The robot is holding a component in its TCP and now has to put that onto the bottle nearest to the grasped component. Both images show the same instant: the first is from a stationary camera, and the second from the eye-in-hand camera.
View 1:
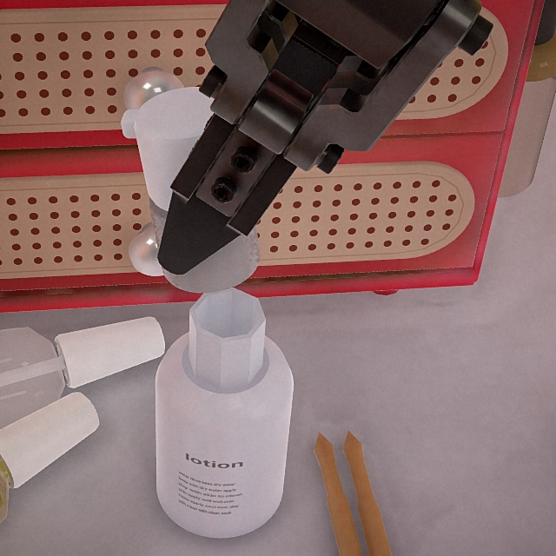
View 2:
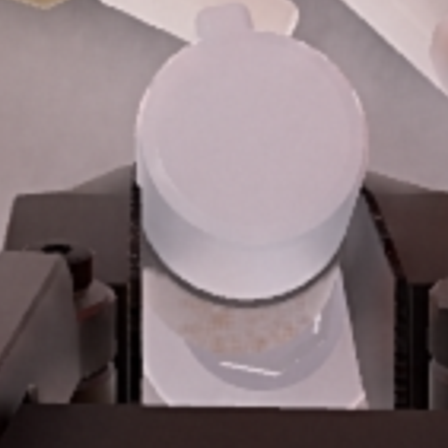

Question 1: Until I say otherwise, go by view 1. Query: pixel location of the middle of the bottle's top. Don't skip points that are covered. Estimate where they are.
(227, 314)
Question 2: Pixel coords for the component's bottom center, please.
(211, 263)
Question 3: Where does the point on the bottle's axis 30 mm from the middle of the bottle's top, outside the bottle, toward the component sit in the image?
(231, 230)
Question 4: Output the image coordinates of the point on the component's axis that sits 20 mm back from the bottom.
(199, 198)
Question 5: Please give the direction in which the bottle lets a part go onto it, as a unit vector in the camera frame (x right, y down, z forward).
[-0.06, 0.71, 0.70]
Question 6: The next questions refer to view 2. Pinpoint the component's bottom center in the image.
(234, 253)
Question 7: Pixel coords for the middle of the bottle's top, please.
(261, 294)
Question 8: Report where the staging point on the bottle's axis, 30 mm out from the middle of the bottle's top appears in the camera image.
(263, 279)
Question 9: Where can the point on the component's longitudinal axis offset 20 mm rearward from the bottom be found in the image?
(241, 204)
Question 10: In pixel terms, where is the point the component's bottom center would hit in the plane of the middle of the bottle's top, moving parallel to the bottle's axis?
(235, 265)
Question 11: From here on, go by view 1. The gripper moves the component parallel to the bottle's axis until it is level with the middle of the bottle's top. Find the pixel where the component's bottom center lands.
(209, 319)
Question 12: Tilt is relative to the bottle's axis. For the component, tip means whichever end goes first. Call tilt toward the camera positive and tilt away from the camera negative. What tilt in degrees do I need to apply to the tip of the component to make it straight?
-6.3°
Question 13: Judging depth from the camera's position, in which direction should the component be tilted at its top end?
Toward the camera's position
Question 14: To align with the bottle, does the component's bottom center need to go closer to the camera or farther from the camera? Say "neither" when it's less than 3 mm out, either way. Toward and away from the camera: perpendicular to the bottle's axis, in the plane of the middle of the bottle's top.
neither
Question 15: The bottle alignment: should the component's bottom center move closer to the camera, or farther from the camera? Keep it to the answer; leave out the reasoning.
Farther
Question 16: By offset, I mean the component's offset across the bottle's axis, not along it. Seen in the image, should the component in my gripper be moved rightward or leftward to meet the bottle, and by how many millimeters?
Rightward, 5 mm
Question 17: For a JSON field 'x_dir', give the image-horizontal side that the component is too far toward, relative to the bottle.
left
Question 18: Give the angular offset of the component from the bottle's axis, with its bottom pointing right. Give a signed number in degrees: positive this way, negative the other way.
+9.6
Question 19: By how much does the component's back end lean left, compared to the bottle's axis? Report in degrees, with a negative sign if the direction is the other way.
+9.6
